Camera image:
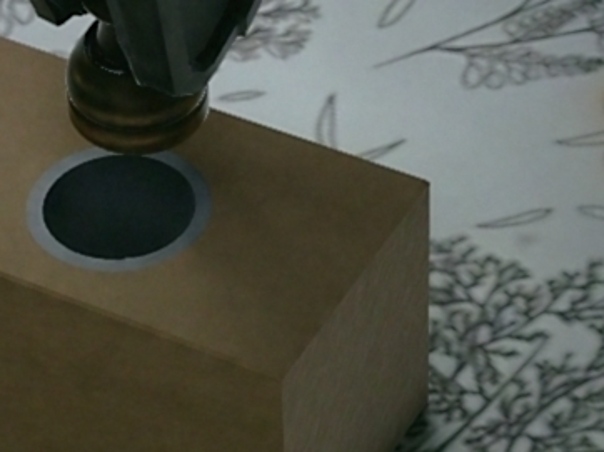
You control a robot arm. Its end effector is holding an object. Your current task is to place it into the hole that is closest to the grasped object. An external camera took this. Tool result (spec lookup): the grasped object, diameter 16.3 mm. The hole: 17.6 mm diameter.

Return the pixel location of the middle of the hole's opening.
(118, 206)

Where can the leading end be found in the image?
(137, 104)

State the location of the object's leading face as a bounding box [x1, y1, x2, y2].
[66, 53, 209, 157]

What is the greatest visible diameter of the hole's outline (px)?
154 px

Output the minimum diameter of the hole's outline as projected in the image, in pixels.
104 px

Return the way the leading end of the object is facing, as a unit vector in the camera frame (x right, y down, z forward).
[0.04, 0.61, 0.79]

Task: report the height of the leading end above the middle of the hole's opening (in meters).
0.0086 m

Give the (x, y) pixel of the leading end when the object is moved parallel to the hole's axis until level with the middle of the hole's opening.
(142, 160)

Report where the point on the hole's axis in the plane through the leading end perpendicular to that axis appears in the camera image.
(114, 150)

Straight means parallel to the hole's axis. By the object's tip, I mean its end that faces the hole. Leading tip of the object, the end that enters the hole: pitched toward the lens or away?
Away

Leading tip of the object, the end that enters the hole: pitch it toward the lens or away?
Toward the lens

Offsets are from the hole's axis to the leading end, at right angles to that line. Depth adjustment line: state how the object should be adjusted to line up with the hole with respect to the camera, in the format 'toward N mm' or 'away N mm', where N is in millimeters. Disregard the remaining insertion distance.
toward 7.5 mm

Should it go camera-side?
Yes.
